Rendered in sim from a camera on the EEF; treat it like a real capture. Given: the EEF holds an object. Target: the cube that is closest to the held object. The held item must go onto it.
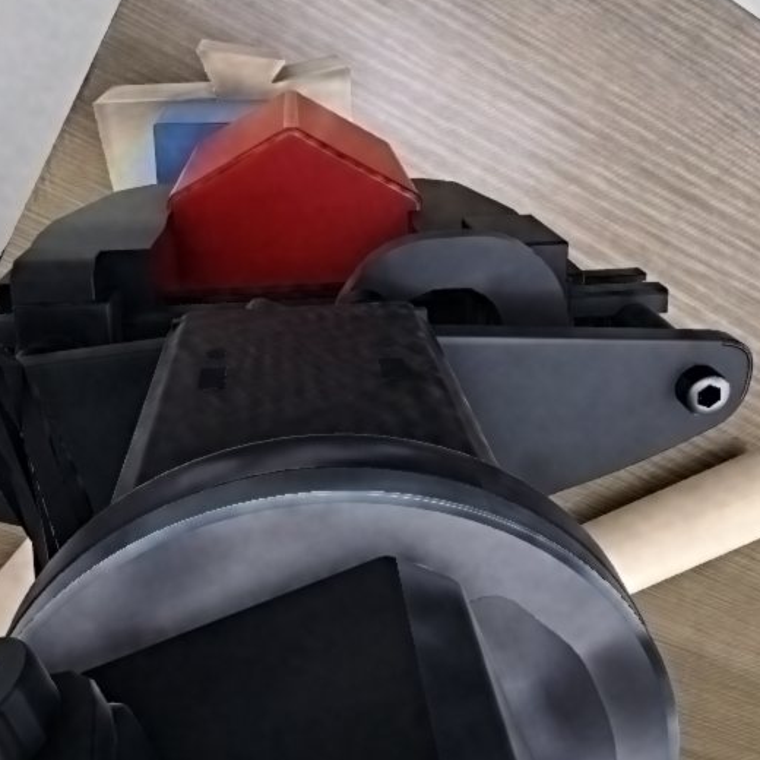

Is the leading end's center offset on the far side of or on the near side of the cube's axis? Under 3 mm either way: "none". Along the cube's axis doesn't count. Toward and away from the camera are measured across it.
none
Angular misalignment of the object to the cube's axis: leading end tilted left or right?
right
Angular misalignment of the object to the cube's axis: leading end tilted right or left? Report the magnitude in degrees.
right, 3°
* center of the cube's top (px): (230, 194)
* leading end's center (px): (292, 197)
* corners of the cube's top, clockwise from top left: (151, 122), (301, 120), (303, 260), (161, 266)
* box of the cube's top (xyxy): [151, 120, 303, 266]
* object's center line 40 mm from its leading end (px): (294, 266)
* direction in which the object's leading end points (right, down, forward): [-0.07, -0.30, 0.95]
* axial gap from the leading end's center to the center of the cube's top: 3.9 mm
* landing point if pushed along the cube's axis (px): (291, 192)
